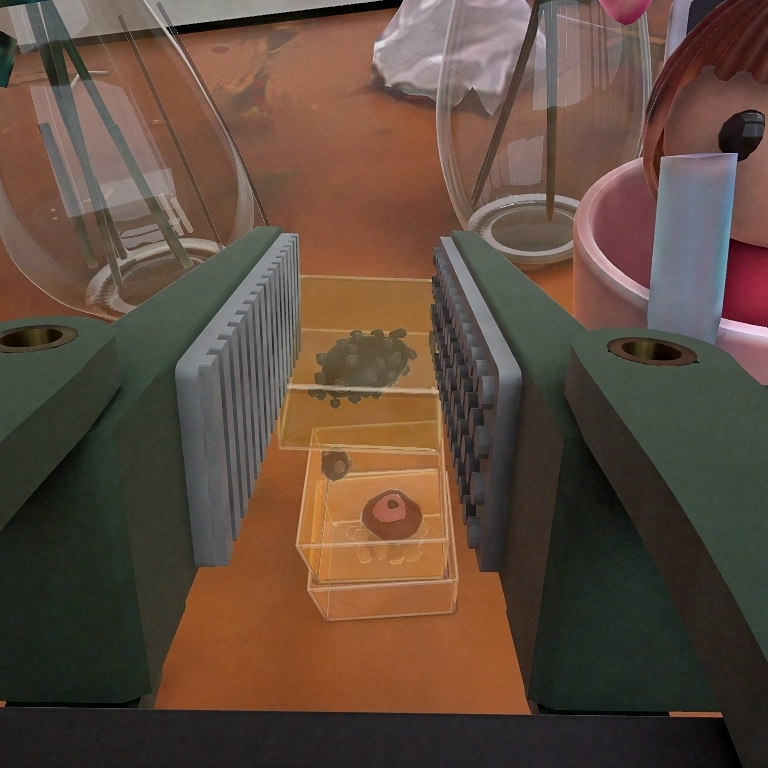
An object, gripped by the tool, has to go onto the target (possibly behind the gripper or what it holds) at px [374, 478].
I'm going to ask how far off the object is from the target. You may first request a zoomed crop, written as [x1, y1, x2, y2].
[260, 260, 610, 610]
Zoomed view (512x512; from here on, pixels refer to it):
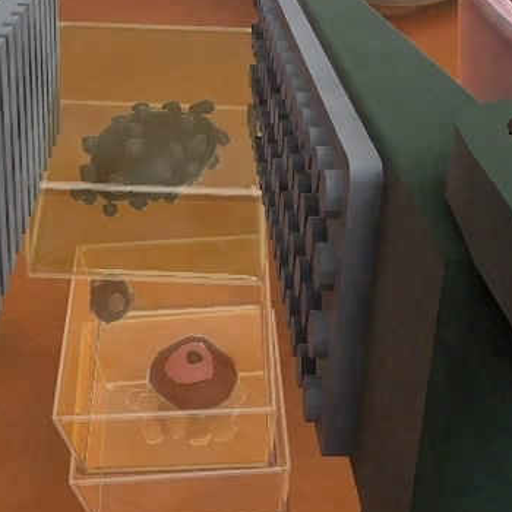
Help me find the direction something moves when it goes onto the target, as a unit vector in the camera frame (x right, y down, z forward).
[0.11, 0.73, 0.67]
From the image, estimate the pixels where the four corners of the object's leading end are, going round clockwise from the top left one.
(55, 101), (260, 108), (266, 287), (24, 278)
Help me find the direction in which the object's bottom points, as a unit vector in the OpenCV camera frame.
[-0.02, 0.67, 0.74]
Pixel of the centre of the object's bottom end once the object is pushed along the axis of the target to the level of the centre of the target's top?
(168, 283)
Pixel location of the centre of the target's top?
(166, 319)
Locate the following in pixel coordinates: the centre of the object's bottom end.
(152, 186)
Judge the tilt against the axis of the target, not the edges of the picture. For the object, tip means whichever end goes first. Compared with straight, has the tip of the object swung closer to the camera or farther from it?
farther
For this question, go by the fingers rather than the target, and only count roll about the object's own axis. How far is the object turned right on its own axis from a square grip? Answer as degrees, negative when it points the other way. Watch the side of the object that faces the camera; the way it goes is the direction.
-1
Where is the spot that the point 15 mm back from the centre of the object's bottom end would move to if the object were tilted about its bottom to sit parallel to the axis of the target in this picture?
(136, 97)
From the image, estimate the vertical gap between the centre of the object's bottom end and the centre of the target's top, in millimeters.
19.2 mm
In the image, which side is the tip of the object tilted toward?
Left
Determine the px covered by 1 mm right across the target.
7.1
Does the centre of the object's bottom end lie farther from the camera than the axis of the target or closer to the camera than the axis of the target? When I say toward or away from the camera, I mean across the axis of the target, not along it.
farther
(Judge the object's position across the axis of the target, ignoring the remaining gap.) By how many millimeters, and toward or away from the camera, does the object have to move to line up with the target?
6.7 mm toward the camera.
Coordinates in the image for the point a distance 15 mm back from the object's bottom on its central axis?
(151, 103)
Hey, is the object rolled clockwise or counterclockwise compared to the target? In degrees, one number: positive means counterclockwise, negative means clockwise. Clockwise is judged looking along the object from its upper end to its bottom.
-1
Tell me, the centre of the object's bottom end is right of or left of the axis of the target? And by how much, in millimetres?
right, 1.2 mm
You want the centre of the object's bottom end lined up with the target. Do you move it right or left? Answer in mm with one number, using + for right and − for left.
-1.2
